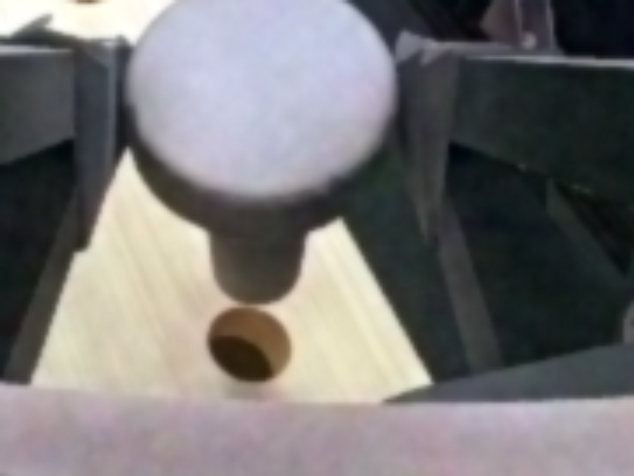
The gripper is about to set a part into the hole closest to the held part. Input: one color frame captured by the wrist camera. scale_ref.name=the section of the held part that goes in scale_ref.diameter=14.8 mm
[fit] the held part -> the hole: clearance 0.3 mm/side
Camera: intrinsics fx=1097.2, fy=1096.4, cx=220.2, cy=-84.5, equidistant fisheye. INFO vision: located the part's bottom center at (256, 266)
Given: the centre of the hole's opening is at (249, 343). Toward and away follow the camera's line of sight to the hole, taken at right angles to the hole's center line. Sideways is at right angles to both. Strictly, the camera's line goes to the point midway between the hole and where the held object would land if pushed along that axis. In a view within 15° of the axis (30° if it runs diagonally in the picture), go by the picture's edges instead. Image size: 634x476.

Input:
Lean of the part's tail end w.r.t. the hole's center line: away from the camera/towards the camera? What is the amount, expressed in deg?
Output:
14° towards
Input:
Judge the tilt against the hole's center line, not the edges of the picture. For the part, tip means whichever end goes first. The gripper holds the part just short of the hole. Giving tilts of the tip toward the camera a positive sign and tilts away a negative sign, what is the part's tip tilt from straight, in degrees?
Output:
-14°
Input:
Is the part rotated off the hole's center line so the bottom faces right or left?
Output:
right
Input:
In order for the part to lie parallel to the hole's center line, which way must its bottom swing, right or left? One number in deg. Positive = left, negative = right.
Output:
+10
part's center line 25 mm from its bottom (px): (258, 194)
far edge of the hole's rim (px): (267, 312)
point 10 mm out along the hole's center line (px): (265, 318)
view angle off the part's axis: 24°
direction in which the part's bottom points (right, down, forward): [0.02, 0.68, 0.74]
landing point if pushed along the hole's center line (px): (219, 333)
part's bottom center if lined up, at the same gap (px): (289, 277)
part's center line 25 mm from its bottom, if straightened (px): (303, 178)
